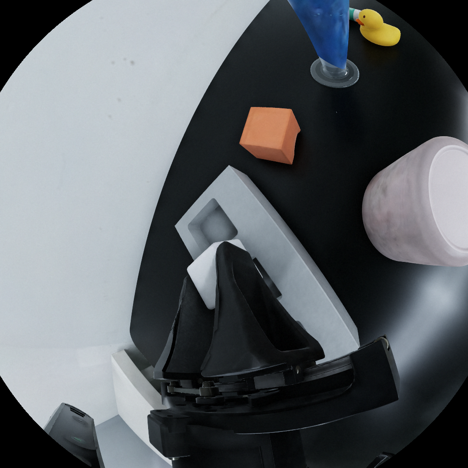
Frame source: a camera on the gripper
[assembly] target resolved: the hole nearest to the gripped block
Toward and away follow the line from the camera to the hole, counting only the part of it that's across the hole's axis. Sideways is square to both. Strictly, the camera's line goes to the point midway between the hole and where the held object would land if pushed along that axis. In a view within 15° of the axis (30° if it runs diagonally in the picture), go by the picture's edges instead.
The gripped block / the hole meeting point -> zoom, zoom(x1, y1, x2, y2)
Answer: zoom(170, 140, 360, 330)
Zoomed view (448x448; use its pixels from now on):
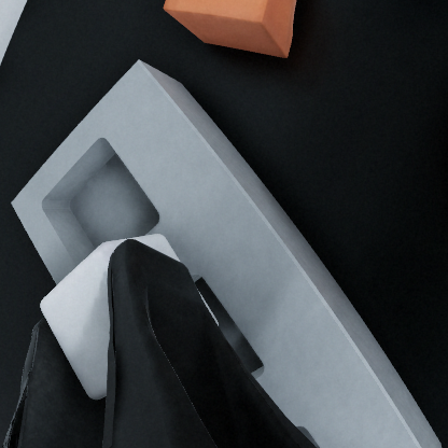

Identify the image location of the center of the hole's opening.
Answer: [187, 351]

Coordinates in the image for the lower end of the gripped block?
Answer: [156, 305]

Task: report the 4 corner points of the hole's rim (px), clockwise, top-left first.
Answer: [117, 332], [198, 270], [268, 371], [176, 423]

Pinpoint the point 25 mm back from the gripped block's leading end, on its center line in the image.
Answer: [100, 326]

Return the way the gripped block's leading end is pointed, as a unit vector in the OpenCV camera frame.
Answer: [0.58, -0.06, 0.81]

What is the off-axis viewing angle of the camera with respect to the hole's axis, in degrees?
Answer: 30 degrees

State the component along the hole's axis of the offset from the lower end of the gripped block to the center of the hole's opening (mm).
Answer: 7.5 mm

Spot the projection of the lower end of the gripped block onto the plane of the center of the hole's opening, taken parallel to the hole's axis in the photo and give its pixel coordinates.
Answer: [167, 301]

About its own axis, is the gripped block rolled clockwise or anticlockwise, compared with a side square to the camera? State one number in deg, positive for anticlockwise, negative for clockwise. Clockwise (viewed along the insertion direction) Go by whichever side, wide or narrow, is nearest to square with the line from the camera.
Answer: 12

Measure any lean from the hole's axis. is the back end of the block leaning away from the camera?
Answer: yes

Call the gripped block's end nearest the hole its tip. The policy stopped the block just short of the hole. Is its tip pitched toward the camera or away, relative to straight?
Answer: Its tip is pitched toward the camera.

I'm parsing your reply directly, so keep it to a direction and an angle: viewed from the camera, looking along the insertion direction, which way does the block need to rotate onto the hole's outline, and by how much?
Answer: counterclockwise 2°

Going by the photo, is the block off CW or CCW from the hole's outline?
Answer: It's off 2° CW.

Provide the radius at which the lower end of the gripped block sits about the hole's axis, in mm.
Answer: 17.2 mm
